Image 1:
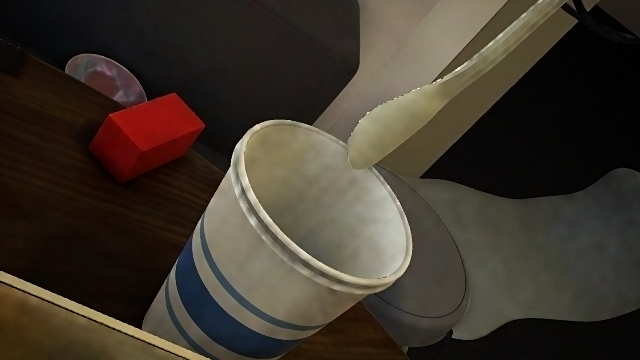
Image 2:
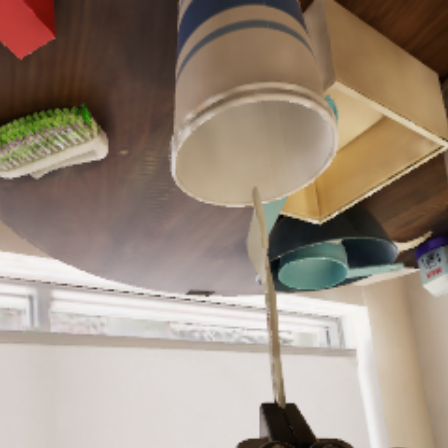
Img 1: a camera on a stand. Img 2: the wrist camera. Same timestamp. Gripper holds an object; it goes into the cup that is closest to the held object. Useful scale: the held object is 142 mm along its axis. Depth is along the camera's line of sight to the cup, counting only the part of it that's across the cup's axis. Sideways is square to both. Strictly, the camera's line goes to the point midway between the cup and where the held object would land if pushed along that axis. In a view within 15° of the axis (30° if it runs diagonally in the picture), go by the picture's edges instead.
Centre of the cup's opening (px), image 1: (330, 196)
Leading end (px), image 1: (352, 167)
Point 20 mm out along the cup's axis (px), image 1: (358, 165)
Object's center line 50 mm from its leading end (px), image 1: (450, 87)
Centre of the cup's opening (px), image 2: (252, 162)
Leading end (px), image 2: (256, 200)
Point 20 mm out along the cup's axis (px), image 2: (256, 197)
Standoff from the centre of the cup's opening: 0.020 m
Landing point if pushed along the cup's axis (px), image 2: (252, 166)
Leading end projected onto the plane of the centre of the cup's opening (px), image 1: (324, 197)
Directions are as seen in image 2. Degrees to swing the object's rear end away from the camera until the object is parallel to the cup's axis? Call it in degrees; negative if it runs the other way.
22
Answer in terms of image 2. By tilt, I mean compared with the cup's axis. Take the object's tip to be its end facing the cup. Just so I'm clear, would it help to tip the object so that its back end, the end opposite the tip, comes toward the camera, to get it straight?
No
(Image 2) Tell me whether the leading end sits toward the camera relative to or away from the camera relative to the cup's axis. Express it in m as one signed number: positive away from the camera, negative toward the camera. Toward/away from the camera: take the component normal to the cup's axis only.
0.004
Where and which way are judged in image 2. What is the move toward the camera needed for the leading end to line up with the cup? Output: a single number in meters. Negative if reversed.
0.004
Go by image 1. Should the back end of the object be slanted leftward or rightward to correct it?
It should be slanted leftward.
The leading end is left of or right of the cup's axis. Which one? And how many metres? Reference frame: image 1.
Left, 0.001 m
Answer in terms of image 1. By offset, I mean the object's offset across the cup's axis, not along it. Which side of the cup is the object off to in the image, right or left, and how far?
Left, 1 mm
